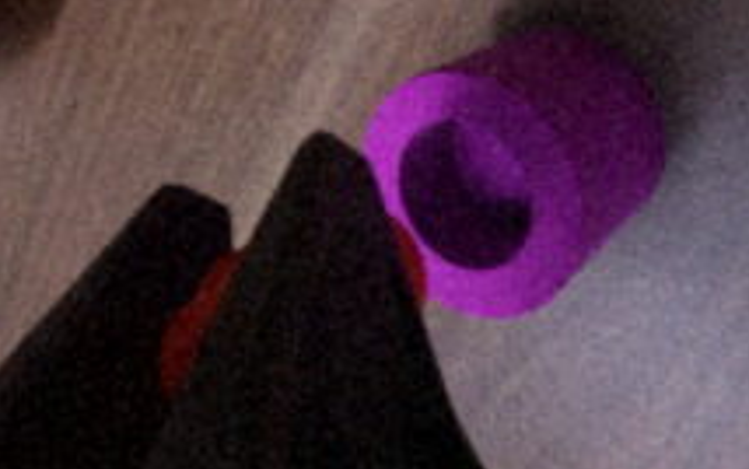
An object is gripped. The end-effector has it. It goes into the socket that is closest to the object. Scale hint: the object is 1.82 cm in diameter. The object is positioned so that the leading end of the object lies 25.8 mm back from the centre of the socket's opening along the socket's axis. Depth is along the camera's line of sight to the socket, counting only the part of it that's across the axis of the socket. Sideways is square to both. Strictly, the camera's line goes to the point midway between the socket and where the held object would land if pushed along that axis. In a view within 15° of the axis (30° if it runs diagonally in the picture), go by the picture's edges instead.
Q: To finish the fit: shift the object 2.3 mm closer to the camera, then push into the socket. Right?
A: Not yet. Tilt the object's back end 18 degrees farther from the camera, pivoting on its leading end. Then make that move, and push it straight in.
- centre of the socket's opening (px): (461, 194)
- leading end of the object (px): (362, 275)
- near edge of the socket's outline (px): (515, 158)
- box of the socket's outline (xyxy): [398, 118, 531, 270]
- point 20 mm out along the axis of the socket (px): (390, 241)
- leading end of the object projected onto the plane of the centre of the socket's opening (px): (457, 210)
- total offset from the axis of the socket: 2.8 mm
